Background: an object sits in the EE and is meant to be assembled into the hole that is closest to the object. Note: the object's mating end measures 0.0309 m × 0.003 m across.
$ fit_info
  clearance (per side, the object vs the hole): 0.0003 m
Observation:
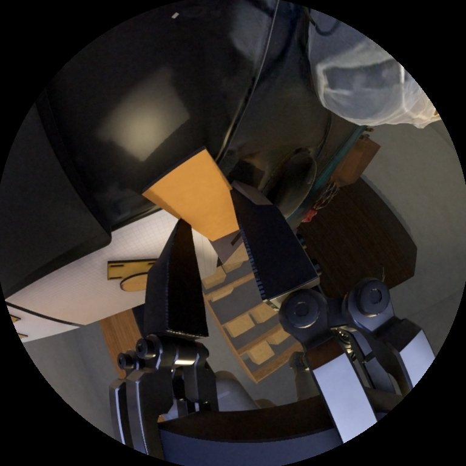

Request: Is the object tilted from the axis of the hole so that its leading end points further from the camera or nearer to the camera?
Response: Further

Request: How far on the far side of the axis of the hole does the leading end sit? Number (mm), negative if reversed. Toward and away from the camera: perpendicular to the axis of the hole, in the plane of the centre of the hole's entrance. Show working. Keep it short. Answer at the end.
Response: Leading end at (232, 230), hole at (242, 231)
Gap along the axis ≈ 18.5 mm
Pushed straight in, it lands at (248, 231)
Its miss has a component of 6.2 px nearer to the camera
Scale that way ≈ 1.05 px/mm
Offset = 6.2 / 1.05 = 5.9 mm
So: -5.9

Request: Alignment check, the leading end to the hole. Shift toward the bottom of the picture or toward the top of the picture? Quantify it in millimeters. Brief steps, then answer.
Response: Leading end at (232, 230), hole at (242, 231)
Gap along the axis ≈ 18.5 mm
Pushed straight in, it lands at (248, 231)
Its miss has a component of 0.2 px toward the top of the picture
Scale that way ≈ 1.31 px/mm
Offset = 0.2 / 1.31 = 0.2 mm
So: Down, 0.2 mm

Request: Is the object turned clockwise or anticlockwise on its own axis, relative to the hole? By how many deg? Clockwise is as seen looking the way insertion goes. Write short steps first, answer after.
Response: Across its leading end, its midline runs from (212, 240) to (252, 220)
Matched to the hole, that would run from (214, 244) to (250, 217)
So it's rolled about 13° clockwise
So: Clockwise, 13°

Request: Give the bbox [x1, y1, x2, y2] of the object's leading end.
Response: [212, 219, 253, 242]

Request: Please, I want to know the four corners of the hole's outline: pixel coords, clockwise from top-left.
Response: (253, 214), (256, 218), (232, 246), (230, 243)

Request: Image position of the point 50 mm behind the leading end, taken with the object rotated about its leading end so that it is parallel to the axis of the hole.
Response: (161, 229)

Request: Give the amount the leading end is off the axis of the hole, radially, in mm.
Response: 5.9 mm
